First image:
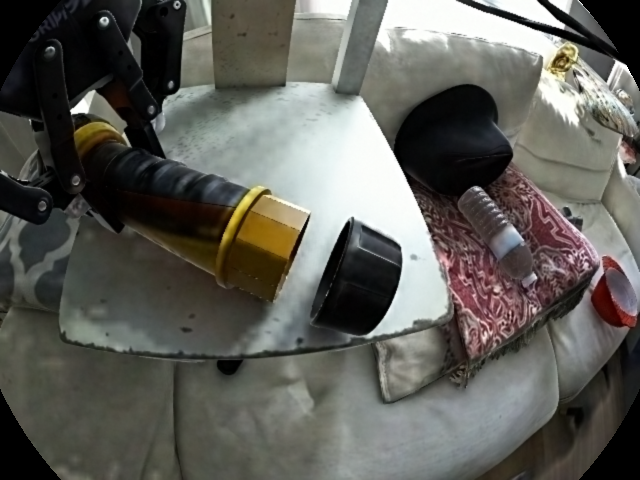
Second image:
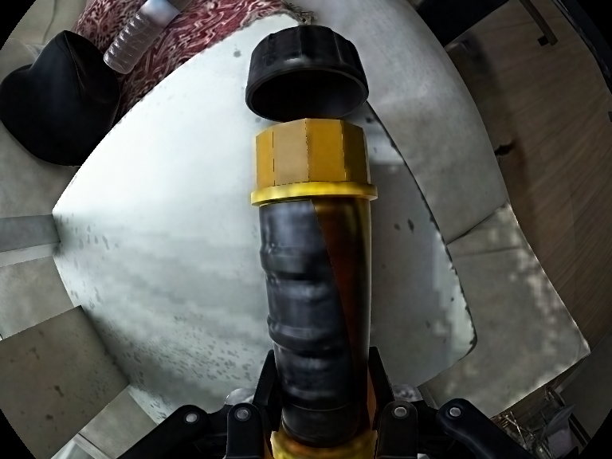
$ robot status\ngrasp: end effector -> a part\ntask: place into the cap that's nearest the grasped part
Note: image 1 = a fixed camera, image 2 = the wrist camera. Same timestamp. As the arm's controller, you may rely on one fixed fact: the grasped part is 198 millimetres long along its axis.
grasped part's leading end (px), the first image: x=292, y=257
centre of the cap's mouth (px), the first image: x=329, y=269
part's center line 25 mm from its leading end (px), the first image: x=243, y=237
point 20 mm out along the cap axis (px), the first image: x=288, y=253
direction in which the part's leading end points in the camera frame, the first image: [0.93, 0.38, 0.02]
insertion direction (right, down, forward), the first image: [0.93, 0.36, 0.02]
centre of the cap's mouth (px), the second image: x=307, y=100
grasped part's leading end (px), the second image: x=310, y=140
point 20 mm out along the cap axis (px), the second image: x=310, y=143
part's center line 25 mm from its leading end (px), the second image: x=314, y=199
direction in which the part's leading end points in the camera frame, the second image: [-0.06, -1.00, -0.03]
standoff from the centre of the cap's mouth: 17.7 mm
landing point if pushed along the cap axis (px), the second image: x=307, y=103
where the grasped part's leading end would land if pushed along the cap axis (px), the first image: x=328, y=271

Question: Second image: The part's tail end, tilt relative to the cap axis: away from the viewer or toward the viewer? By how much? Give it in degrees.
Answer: 0.4° toward

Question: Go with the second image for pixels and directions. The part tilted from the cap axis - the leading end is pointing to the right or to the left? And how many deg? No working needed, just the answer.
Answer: 0.7° right

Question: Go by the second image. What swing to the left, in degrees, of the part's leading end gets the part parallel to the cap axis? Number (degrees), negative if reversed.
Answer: 0.7

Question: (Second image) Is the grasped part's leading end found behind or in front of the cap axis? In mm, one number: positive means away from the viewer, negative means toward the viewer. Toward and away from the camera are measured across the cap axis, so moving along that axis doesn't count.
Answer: 2.5
